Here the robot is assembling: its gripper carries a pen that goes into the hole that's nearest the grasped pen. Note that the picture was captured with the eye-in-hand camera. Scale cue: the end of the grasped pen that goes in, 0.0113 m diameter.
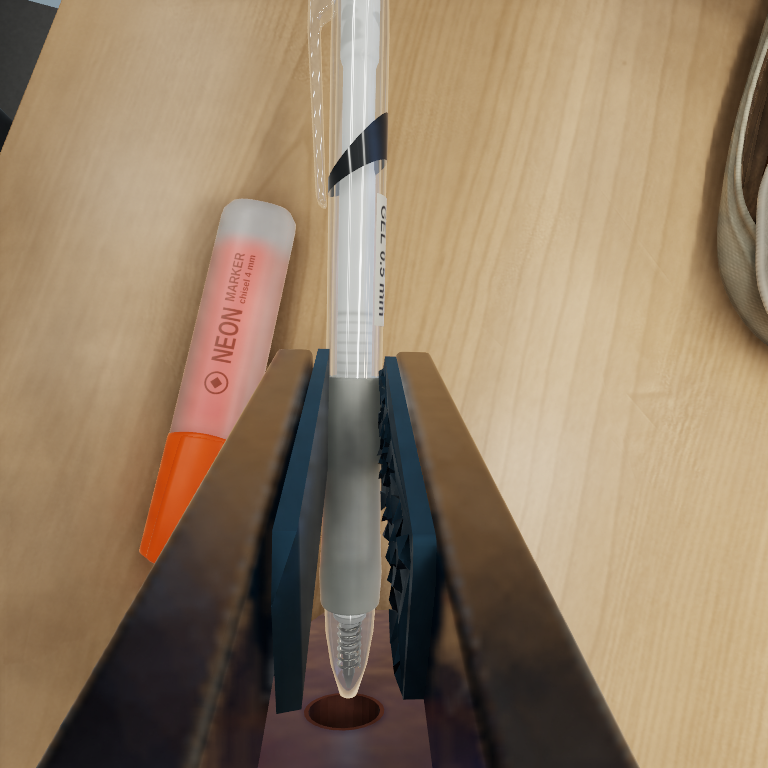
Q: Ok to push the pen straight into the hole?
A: Not yet. Tilt the pen's tail end 12° further from the camera, pivoting on its leading end. Move the pen 0.7 mm to the left and 2.1 mm nearer to the camera. Then guide it straight in.
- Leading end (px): [348, 692]
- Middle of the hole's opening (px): [344, 710]
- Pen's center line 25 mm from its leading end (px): [350, 562]
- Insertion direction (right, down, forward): [0.00, 0.99, -0.14]
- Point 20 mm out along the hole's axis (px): [345, 595]
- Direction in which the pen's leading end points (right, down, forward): [-0.02, 1.00, 0.07]
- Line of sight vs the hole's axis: 66°
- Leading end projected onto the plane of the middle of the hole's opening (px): [348, 704]
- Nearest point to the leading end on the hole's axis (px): [344, 697]
